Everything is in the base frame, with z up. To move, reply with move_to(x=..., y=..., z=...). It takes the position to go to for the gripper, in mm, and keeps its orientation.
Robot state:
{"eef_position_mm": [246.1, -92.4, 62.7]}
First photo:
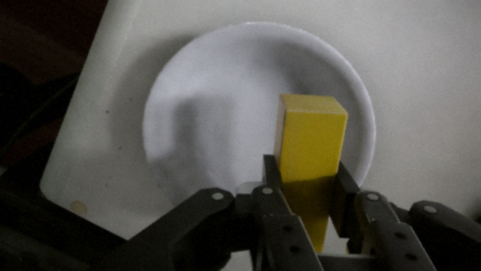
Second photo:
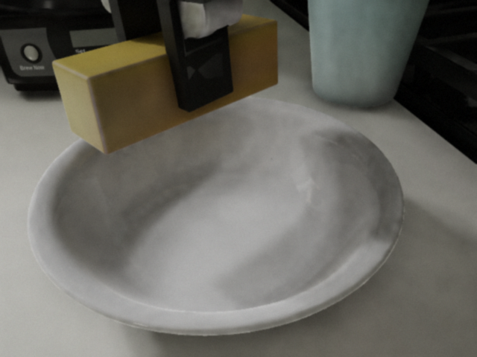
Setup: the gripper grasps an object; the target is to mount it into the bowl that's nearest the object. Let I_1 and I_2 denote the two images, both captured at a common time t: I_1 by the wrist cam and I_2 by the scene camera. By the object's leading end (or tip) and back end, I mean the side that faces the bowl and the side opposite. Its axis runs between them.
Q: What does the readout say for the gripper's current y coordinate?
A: -92.4
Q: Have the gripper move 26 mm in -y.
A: move_to(x=246.1, y=-118.4, z=62.7)
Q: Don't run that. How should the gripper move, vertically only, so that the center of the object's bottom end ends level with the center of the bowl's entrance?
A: move_to(x=246.1, y=-92.4, z=42.8)
